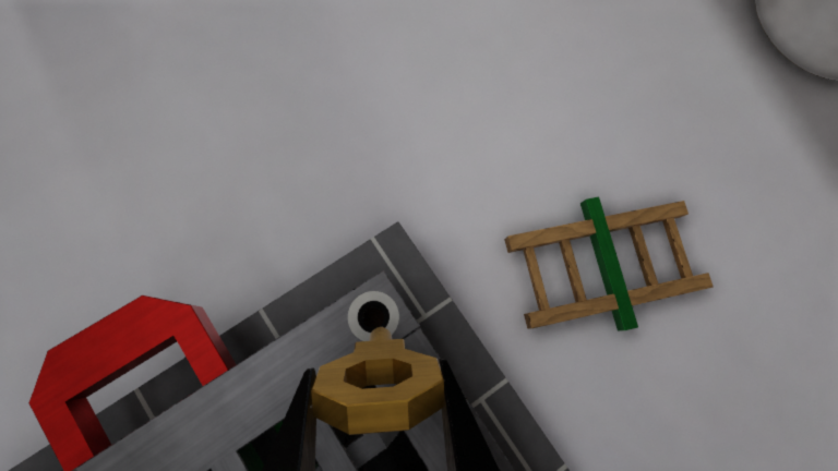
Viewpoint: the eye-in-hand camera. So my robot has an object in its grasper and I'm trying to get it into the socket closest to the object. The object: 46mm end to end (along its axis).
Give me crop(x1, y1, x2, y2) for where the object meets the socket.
crop(320, 280, 430, 390)
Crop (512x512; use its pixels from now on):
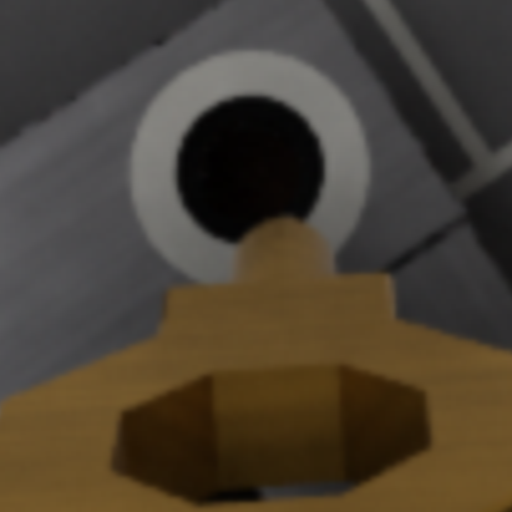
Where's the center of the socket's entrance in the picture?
(250, 170)
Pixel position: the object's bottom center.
(284, 245)
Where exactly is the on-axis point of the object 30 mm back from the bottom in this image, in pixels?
(277, 468)
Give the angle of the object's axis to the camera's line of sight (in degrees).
20°
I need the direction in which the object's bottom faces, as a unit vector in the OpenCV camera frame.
[-0.07, -0.14, 0.99]
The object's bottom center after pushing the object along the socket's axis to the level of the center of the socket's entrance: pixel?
(283, 247)
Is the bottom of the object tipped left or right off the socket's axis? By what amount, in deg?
Right, 1°
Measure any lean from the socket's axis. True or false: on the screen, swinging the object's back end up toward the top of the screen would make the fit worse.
False
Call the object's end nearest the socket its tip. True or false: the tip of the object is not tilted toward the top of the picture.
False
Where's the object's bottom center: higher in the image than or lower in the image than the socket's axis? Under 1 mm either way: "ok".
Lower
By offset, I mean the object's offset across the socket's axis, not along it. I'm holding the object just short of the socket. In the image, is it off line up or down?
down
